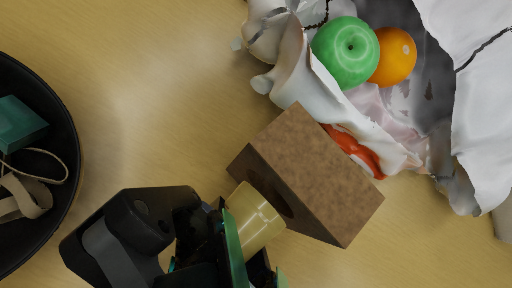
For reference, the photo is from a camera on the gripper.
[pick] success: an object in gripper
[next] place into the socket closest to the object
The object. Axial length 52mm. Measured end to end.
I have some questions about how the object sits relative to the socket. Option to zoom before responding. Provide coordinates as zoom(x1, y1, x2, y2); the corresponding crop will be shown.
zoom(200, 150, 330, 280)
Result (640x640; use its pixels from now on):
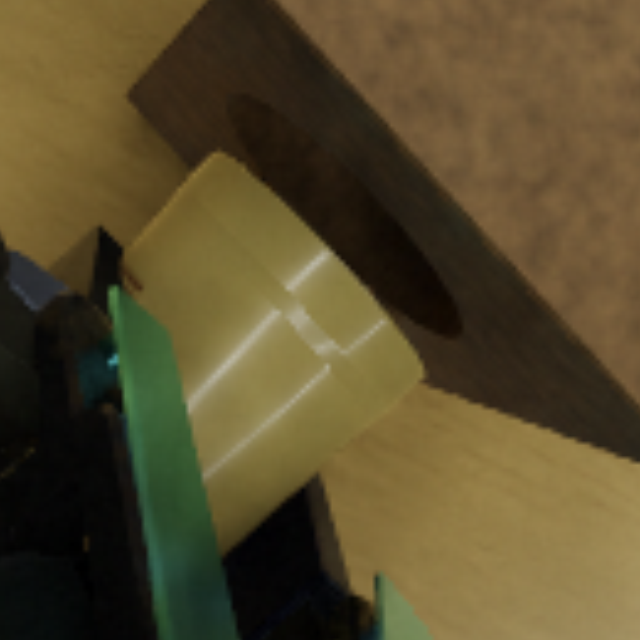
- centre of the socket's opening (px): [337, 215]
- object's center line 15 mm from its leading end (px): [243, 333]
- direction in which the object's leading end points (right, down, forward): [0.72, -0.65, 0.24]
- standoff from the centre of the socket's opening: 8.0 mm
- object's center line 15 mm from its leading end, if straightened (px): [244, 334]
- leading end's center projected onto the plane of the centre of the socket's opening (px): [353, 224]
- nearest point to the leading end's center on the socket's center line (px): [301, 251]
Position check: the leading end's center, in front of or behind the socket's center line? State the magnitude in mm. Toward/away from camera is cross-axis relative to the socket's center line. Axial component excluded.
Hard to tell from this view: probably between 13.0 mm in front and 3.0 mm behind. A closer look or another angle would help.
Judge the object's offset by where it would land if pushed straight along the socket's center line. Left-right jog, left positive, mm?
2.6 mm
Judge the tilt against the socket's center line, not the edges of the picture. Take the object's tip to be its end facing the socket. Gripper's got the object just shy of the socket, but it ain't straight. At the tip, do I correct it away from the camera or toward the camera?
Away
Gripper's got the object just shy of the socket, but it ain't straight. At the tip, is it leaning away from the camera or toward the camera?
Toward
